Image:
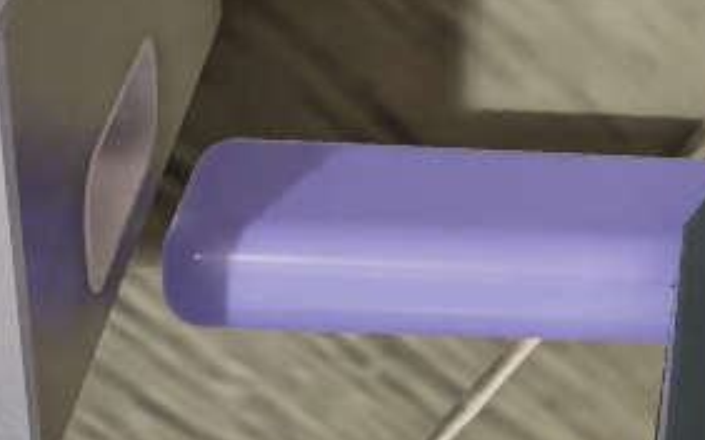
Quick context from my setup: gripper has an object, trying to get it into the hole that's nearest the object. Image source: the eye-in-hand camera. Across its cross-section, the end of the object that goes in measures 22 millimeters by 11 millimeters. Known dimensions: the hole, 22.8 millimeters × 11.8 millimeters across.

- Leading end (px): (178, 227)
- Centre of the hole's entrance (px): (124, 159)
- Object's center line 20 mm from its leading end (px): (394, 235)
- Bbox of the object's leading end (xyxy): [155, 148, 199, 314]
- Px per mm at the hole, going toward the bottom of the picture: 11.7
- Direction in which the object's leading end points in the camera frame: [-0.99, -0.06, -0.11]
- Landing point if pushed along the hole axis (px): (148, 226)
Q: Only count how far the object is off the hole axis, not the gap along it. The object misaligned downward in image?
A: Yes
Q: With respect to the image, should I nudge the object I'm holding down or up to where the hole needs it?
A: up
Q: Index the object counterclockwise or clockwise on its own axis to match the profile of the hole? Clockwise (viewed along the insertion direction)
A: Counterclockwise
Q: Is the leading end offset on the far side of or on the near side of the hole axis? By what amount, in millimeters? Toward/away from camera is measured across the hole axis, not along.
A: Far side, 13 mm
